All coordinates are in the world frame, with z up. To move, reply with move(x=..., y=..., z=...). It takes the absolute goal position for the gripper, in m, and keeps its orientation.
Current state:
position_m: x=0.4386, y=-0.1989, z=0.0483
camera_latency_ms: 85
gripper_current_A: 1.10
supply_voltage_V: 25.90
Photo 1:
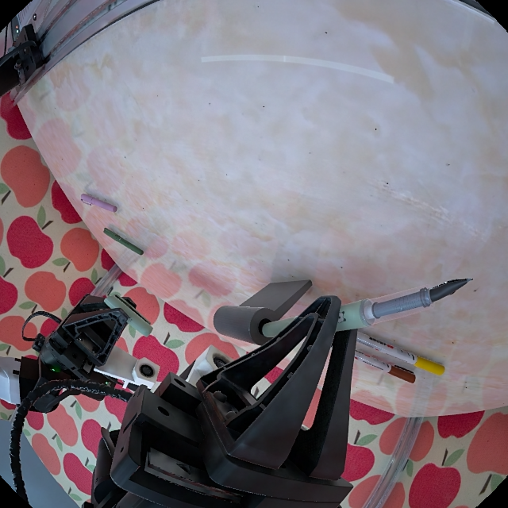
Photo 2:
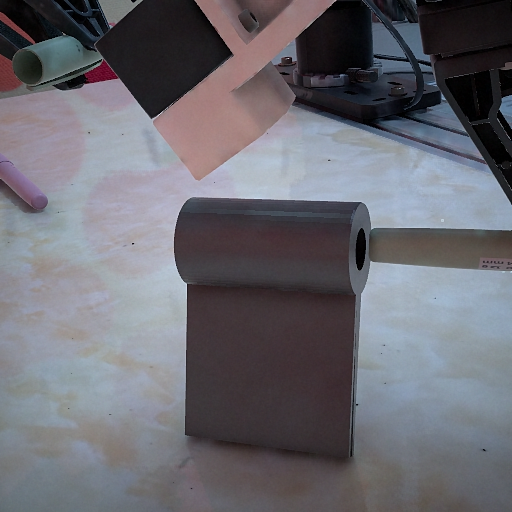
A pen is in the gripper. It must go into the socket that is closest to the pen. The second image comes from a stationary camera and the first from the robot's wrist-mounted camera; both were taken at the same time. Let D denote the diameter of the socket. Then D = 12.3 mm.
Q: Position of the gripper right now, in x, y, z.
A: x=0.4386, y=-0.1989, z=0.0483
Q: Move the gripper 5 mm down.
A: move(x=0.4386, y=-0.1989, z=0.0433)
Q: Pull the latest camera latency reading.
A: 85 ms
